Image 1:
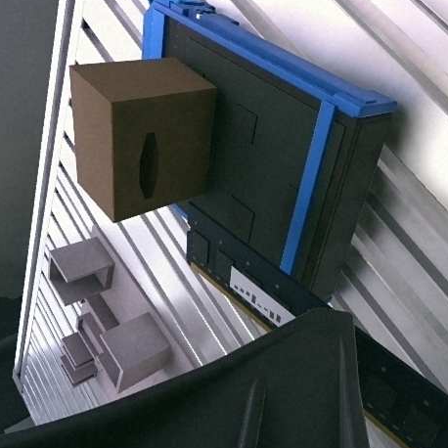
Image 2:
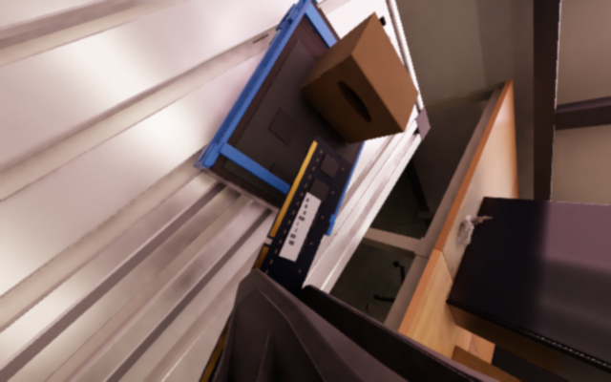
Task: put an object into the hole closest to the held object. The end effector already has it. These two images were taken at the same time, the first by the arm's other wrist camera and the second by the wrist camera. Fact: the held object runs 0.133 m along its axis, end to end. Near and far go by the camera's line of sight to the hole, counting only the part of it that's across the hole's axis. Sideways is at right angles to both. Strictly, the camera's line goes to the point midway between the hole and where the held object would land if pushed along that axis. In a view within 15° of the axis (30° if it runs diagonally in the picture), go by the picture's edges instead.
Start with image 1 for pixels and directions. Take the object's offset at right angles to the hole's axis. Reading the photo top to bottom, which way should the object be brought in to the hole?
Toward the top
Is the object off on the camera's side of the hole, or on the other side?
the camera's side
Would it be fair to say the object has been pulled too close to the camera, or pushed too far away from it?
pulled
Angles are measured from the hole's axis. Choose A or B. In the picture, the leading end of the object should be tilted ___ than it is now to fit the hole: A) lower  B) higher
B
